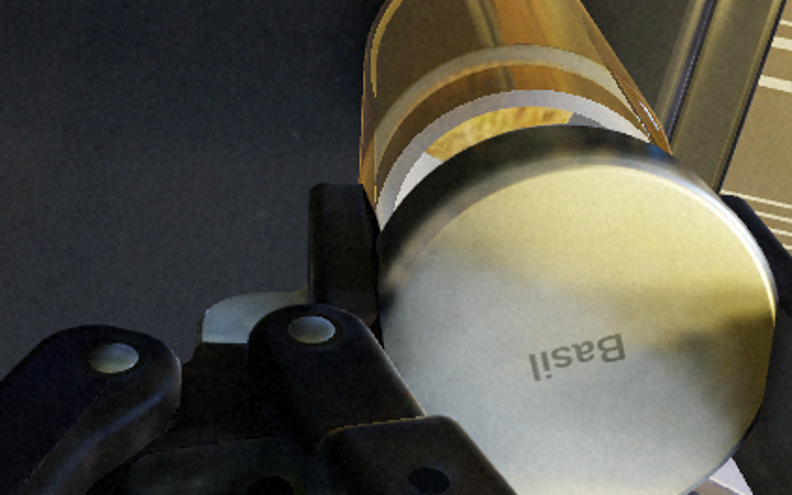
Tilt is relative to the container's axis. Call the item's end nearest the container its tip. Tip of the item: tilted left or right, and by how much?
Left by 5°
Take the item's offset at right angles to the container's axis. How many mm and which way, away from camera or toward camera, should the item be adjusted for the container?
1.8 mm toward the camera.
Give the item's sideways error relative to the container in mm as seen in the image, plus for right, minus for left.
+0.7 mm
